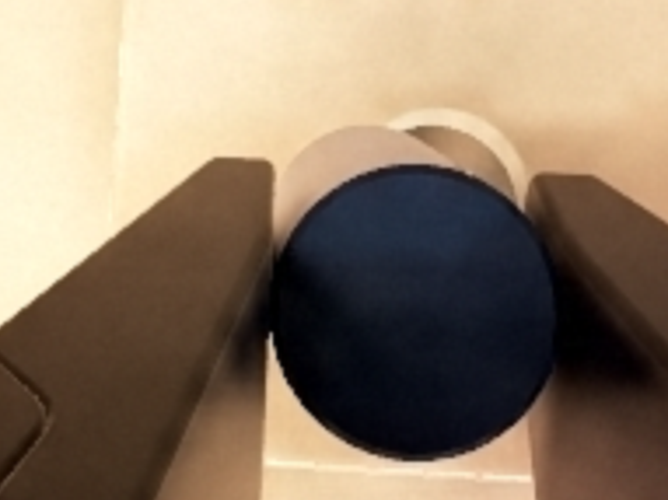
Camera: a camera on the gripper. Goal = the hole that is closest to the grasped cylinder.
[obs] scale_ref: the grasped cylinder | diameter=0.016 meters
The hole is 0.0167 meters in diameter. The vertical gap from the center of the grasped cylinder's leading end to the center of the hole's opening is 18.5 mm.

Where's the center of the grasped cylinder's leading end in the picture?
[367, 222]
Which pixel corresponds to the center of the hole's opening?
[439, 200]
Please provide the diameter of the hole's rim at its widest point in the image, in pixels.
185 px
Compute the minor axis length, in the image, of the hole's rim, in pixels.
178 px
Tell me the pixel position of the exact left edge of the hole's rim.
[348, 200]
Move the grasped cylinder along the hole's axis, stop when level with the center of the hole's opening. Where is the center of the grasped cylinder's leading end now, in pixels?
[366, 231]
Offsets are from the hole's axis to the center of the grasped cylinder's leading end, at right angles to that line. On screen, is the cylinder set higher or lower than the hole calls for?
lower
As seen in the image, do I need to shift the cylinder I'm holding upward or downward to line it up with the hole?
upward
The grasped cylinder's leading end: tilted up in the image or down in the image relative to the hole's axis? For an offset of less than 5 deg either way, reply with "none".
Up
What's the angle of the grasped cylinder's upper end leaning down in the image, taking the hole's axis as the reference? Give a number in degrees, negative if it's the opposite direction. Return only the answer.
8.4
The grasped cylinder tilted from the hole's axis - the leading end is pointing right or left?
Left
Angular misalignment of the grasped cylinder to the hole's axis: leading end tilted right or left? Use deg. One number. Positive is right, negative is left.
-2.9
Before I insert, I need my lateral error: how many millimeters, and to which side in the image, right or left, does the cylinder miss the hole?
6.8 mm, left
